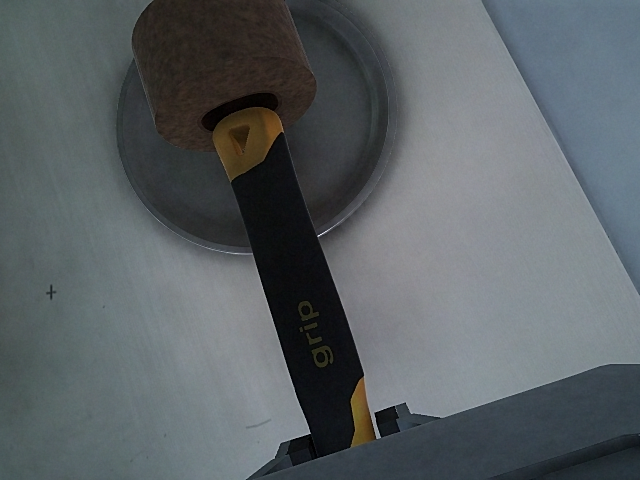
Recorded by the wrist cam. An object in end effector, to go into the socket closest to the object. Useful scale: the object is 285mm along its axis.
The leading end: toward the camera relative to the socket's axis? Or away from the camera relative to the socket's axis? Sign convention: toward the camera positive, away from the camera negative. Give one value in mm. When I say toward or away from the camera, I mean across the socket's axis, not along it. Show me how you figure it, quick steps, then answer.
Leading end at [243, 118], socket at [240, 113]
Gap along the axis ≈ 0.8 mm
Pushed straight in, it lands at [242, 117]
Its miss has a component of 4.8 px away from the camera
Scale that way ≈ 0.96 px/mm
Offset = 4.8 / 0.96 = 5.0 mm
Answer: -5.0

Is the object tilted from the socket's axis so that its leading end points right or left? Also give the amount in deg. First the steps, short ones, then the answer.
Leading end at [243, 118]
50 mm back along its center line: [269, 203]
If it were straight, that would be at [273, 205]
The difference has a component of 2.2 px left
At about 1.99 px/mm, that's 2.2 / 1.99 = 1.1 mm
Its tail end leans asin(1.1 / 50) = 1° that way, so its leading end points right
Answer: Right, 1 degree

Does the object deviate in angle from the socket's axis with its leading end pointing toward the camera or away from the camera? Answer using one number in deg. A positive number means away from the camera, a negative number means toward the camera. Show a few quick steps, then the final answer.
If it were straight, the object would be seen about 62° from end-on
It's seen about 56° from end-on
Its tail end leans 62 - 56 = 6° toward the camera, so its leading end points away from the camera
Answer: 6

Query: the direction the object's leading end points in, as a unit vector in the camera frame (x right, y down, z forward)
[-0.31, -0.92, 0.25]

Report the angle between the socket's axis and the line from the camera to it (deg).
62 degrees
